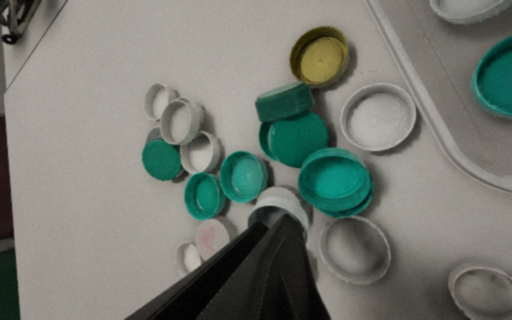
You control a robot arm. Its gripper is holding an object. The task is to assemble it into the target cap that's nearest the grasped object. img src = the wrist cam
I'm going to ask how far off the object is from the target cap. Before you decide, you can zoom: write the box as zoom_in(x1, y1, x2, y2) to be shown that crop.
zoom_in(200, 70, 430, 300)
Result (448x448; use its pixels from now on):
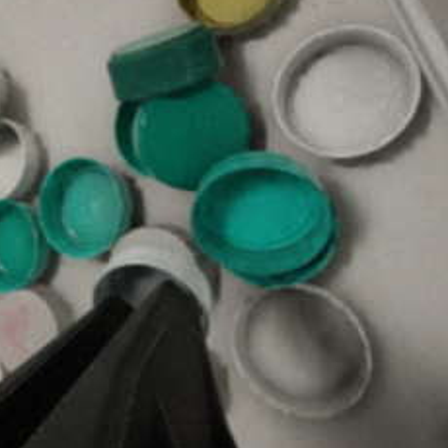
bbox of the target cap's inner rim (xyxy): [193, 168, 328, 273]
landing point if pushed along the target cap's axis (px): (174, 205)
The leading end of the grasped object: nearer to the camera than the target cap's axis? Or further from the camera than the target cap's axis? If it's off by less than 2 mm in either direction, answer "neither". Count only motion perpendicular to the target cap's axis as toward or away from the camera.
nearer
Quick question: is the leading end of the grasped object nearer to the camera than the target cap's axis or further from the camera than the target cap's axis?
nearer
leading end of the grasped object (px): (158, 287)
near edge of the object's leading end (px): (159, 241)
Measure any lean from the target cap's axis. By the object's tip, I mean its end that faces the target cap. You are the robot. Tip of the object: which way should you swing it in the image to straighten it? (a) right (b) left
b
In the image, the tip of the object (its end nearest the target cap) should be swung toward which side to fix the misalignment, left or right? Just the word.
left
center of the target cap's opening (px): (258, 224)
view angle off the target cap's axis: 38 degrees
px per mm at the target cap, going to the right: 3.5
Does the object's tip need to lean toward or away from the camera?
It needs to lean toward the camera.
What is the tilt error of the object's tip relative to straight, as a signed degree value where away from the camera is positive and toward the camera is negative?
+8°
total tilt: 9 degrees
